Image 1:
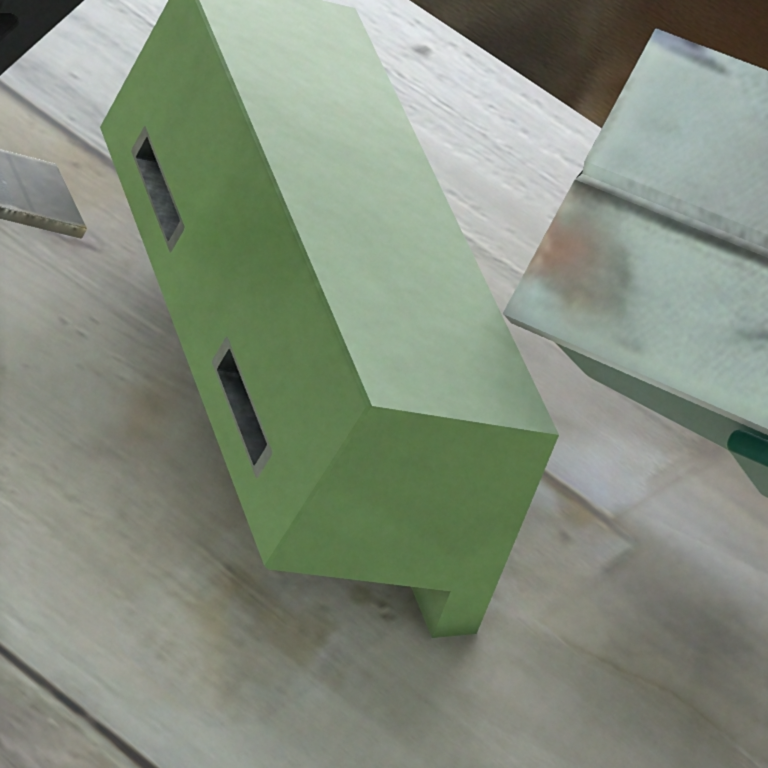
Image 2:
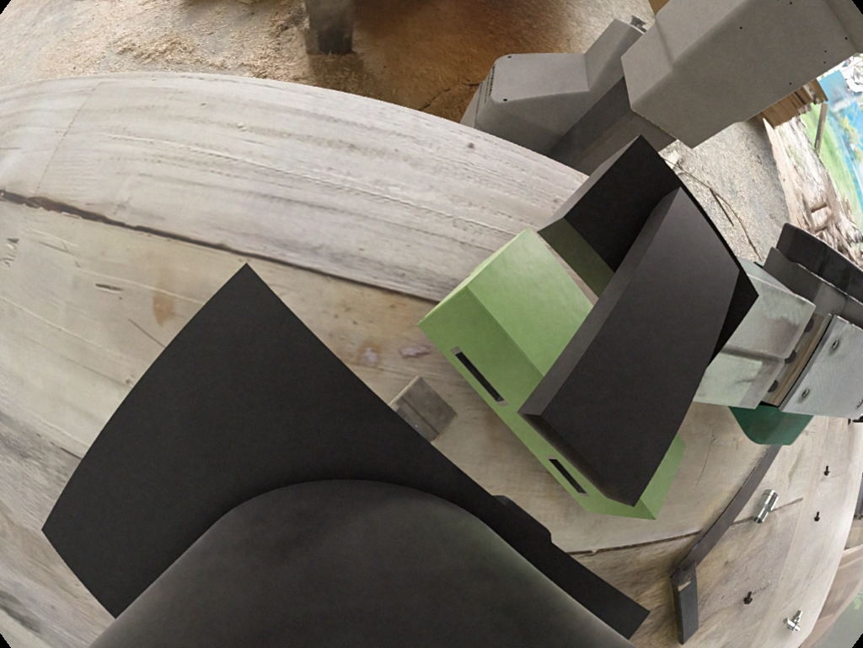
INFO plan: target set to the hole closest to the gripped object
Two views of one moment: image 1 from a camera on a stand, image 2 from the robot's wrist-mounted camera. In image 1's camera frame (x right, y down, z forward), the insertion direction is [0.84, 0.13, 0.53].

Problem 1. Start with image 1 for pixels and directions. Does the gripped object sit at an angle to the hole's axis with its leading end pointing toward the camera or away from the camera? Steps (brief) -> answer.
Leading end at (69, 201)
10 mm back along its center line: (32, 191)
If it were straight, that would be at (31, 194)
The difference has a component of 0.6 px toward the camera
At about 1.82 px/mm, that's 0.6 / 1.82 = 0.3 mm
Its back end leans asin(0.3 / 10) = 2° that way, so its leading end points away from the camera
Answer: away
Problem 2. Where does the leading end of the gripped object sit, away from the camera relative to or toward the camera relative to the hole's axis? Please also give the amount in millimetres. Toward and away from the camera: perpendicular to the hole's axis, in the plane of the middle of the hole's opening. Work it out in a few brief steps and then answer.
Image 1: leading end at (69, 201), hole at (157, 188)
Image 2: leading end at (438, 395), hole at (479, 377)
Let g be the gap along the axis, d the offset away from image 1's camera, and s the offset downward in image 1
s ≈ 6.7 mm
In image 1 it looks 19.7 mm out along the axis: 0.89 g + 0.46 d = 19.7
In image 2 it looks -9.2 mm across the axis (right is positive): -0.94 d + 0.35 s = -9.2
Solving: g = 15.8 mm, d = 12.3 mm
Answer: 12.3 mm away
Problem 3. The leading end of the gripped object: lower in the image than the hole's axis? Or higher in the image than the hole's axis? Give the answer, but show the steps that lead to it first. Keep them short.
Leading end at (69, 201), hole at (157, 188)
Gap along the axis ≈ 15.9 mm
Pushed straight in, it lands at (128, 212)
Its miss has a component of 28.6 px down in the image
Scale that way ≈ 4.25 px/mm
Offset = 28.6 / 4.25 = 6.7 mm
Answer: lower
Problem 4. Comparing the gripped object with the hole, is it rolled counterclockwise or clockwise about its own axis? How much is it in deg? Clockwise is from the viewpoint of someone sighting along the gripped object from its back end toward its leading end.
6° counterclockwise
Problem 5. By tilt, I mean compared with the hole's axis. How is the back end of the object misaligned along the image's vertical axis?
Tilted up
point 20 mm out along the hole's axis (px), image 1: (81, 173)
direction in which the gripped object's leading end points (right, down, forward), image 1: [0.81, 0.19, 0.55]
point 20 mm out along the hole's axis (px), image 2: (452, 408)
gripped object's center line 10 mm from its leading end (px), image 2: (424, 410)
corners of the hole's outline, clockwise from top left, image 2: (454, 354), (461, 351), (504, 400), (496, 402)
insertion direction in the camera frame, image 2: [0.64, -0.61, 0.47]
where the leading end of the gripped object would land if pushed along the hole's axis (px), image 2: (458, 373)
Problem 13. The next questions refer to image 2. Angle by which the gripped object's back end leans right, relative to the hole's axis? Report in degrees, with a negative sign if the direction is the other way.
0
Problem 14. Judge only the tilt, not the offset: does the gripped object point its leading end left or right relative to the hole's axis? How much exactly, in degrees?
0°
